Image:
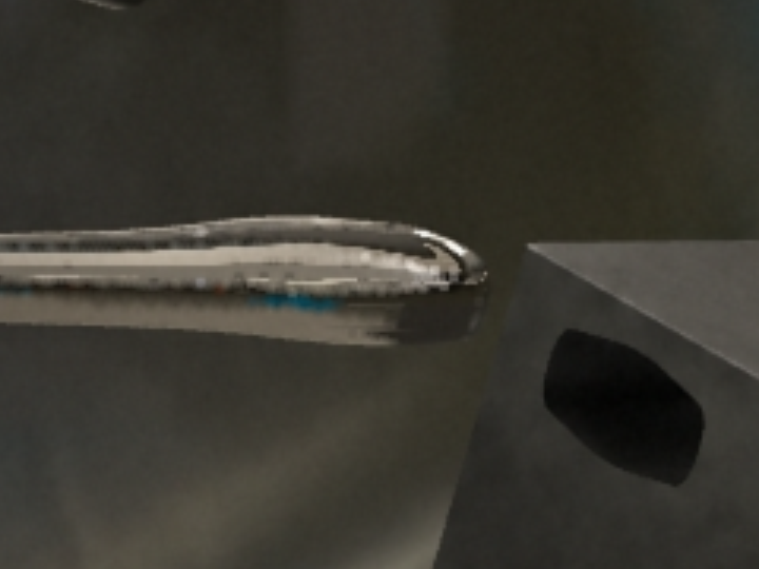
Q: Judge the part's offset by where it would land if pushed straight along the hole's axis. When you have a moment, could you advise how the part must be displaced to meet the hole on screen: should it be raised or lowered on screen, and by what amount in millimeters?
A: Lowered, 14.3 mm
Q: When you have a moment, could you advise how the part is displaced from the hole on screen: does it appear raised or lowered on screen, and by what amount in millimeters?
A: Raised, 14.3 mm
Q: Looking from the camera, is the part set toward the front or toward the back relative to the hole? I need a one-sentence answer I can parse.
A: It is set toward the back.
